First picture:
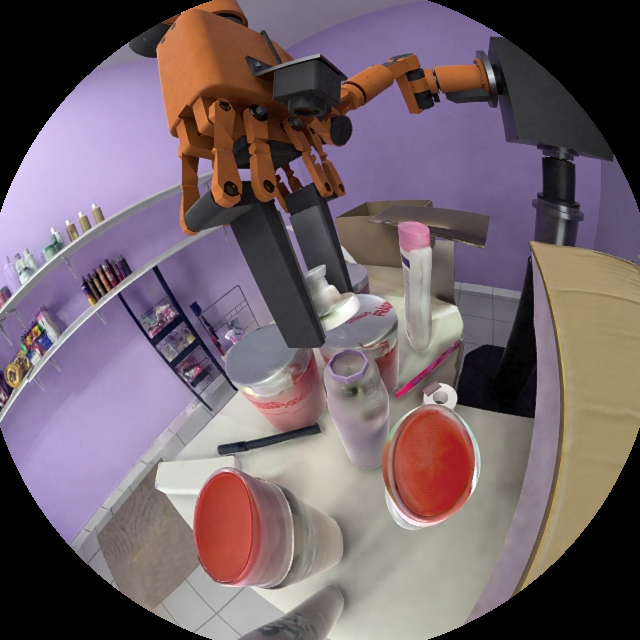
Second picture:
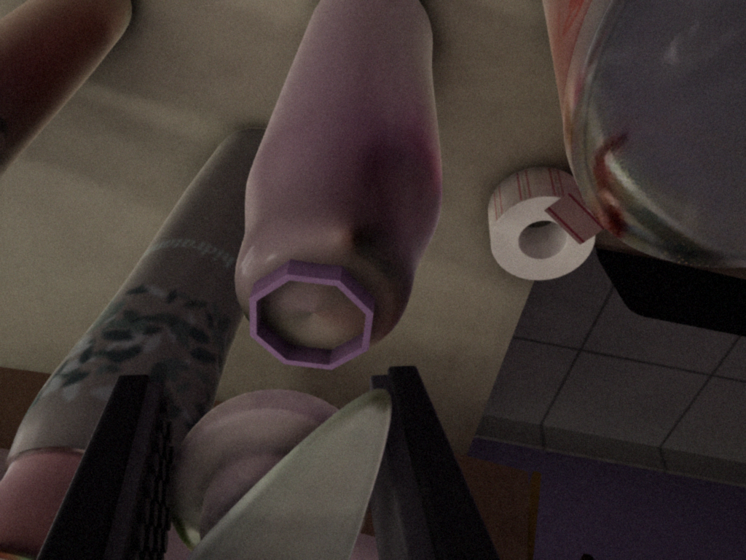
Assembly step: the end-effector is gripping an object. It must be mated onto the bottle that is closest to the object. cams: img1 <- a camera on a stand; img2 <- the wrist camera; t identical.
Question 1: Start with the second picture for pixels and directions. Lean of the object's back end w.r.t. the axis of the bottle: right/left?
Right
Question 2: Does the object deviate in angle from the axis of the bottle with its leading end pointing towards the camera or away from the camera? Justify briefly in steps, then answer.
If it were straight, the object would be seen about 56° from end-on
It's seen about 32° from end-on
Its back end leans 56 - 32 = 24° towards the camera, so its leading end points away from the camera
So: Away
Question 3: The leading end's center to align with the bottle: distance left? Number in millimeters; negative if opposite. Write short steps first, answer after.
Leading end at x=276, y=473, bottle at x=310, y=325
Gap along the axis ≈ 35.5 mm
Pushed straight on, it lands at x=309, y=324
Its miss has a component of 0.9 px left
Scale that way ≈ 4.99 px/mm
Offset = 0.9 / 4.99 = 0.2 mm
So: -0.2
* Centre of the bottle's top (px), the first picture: x=347, y=362
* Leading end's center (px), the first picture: x=335, y=318
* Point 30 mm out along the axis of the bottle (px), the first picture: x=337, y=326
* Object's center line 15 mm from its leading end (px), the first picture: x=321, y=294
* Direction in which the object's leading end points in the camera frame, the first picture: [0.50, 0.83, 0.25]
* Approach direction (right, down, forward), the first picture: [0.25, 0.78, 0.57]
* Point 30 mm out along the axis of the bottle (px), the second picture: x=283, y=446
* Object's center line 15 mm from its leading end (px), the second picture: x=271, y=532
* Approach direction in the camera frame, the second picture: [0.08, -0.62, 0.78]
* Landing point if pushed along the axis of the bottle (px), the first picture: x=347, y=362
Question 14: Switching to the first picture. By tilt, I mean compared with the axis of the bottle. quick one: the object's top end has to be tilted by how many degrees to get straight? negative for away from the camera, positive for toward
+19°
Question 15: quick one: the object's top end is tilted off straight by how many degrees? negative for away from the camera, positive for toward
-19°
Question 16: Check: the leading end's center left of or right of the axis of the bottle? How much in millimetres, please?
Left, 0.2 mm
